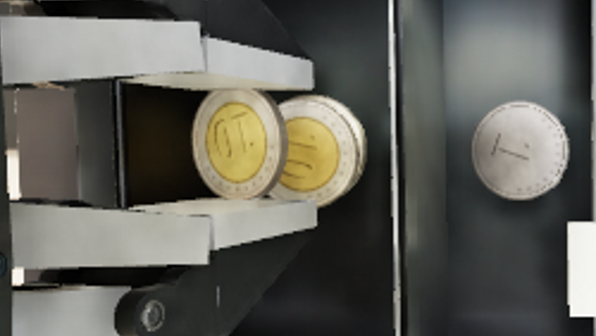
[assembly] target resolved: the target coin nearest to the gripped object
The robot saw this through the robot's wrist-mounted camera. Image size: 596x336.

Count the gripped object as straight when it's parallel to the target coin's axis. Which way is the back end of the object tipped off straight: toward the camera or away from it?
The back end is tipped away from the camera.

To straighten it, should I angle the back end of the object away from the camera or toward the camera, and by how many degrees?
Toward the camera, 19 degrees

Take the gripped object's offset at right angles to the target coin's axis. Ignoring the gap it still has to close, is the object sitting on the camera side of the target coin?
No

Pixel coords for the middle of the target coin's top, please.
(302, 154)

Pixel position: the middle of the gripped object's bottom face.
(242, 142)

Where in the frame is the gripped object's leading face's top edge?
(241, 82)

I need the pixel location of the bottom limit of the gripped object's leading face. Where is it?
(242, 201)

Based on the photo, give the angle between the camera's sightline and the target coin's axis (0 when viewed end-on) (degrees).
23°

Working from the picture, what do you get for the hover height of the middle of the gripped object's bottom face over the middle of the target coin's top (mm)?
11.8 mm

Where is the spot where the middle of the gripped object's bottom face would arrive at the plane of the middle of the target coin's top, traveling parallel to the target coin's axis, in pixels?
(267, 143)

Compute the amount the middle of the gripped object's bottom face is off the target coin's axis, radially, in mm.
9.2 mm
